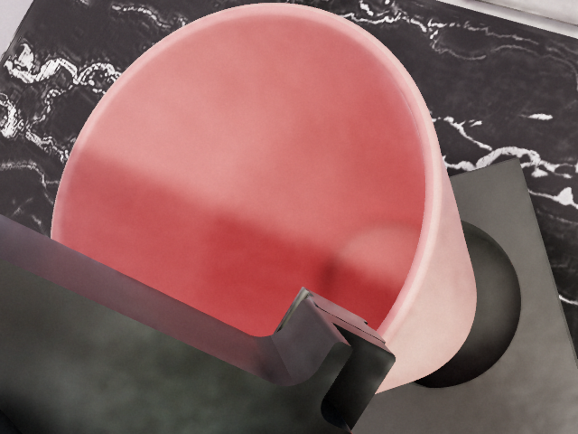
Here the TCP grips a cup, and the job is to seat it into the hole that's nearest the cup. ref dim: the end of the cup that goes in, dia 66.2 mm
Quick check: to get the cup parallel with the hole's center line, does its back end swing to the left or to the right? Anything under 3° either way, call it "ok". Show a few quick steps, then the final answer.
Leading end at (393, 297)
50 mm back along its center line: (350, 273)
If it were straight, that would be at (349, 273)
The difference has a component of 0.4 px to the right
At about 3.15 px/mm, that's 0.4 / 3.15 = 0.1 mm
Its back end leans asin(0.1 / 50) = 0° that way
Final answer: ok

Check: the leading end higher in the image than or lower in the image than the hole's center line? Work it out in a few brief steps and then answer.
Leading end at (393, 297), hole at (430, 299)
Gap along the axis ≈ 20.3 mm
Pushed straight in, it lands at (406, 305)
Its miss has a component of 4.9 px toward the bottom of the picture
Scale that way ≈ 2.53 px/mm
Offset = 4.9 / 2.53 = 1.9 mm
Final answer: Lower

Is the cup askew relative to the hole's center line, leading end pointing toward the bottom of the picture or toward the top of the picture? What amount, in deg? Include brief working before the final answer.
Leading end at (393, 297)
50 mm back along its center line: (350, 273)
If it were straight, that would be at (349, 273)
The difference has a component of 0.5 px toward the bottom of the picture
At about 3.25 px/mm, that's 0.5 / 3.25 = 0.2 mm
Its back end leans asin(0.2 / 50) = 0° that way
Final answer: 0°
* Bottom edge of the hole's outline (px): (436, 388)
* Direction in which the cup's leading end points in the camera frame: [0.40, 0.26, 0.88]
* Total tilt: 0°
